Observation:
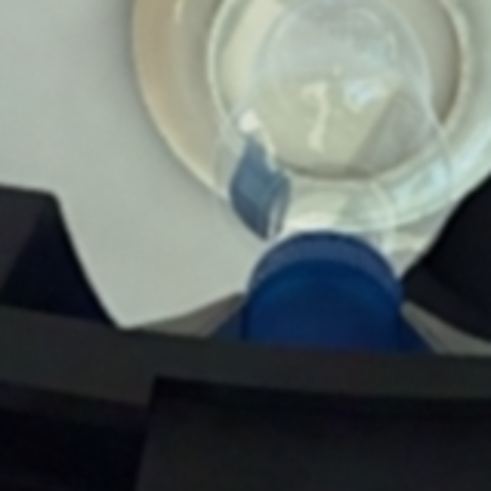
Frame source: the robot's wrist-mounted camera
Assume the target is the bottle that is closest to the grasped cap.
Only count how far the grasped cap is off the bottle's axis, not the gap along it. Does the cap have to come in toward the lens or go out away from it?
in
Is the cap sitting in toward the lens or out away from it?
out
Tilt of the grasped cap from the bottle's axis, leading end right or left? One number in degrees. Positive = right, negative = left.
1
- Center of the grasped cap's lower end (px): x=324, y=299
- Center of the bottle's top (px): x=325, y=262
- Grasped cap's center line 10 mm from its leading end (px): x=321, y=321
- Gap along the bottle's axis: 11.1 mm
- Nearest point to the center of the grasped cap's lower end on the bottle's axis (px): x=323, y=290
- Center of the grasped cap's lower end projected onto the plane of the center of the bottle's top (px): x=326, y=270
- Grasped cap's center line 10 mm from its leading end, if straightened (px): x=321, y=327
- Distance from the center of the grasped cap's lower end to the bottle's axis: 2.2 mm
